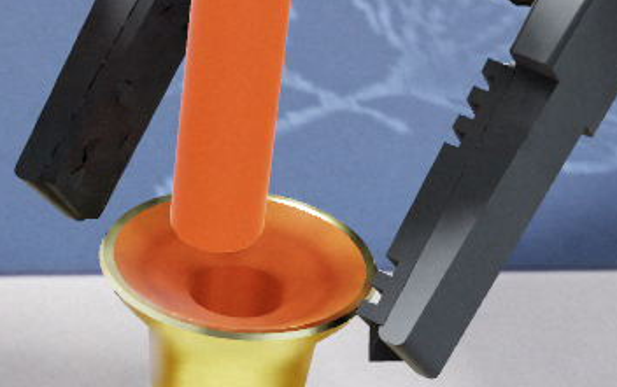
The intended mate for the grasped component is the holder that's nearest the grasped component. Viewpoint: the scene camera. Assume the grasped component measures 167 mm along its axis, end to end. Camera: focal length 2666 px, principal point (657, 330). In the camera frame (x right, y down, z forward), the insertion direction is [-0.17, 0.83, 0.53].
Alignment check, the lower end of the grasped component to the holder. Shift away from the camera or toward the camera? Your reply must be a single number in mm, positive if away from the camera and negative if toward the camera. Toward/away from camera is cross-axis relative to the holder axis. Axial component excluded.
3.5
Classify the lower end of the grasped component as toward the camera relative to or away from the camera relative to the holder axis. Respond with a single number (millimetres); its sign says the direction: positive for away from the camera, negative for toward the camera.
-3.5
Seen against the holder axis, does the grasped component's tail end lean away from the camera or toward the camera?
Toward
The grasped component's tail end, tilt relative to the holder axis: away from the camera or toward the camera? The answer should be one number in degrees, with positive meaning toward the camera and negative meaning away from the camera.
3
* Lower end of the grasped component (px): (216, 228)
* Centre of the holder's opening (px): (240, 258)
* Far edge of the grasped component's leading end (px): (219, 202)
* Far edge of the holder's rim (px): (246, 197)
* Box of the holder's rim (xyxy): [118, 195, 361, 325]
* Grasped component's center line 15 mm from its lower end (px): (227, 127)
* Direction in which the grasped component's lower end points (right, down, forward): [-0.18, 0.79, 0.58]
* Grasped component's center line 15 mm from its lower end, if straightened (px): (226, 123)
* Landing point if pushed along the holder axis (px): (212, 270)
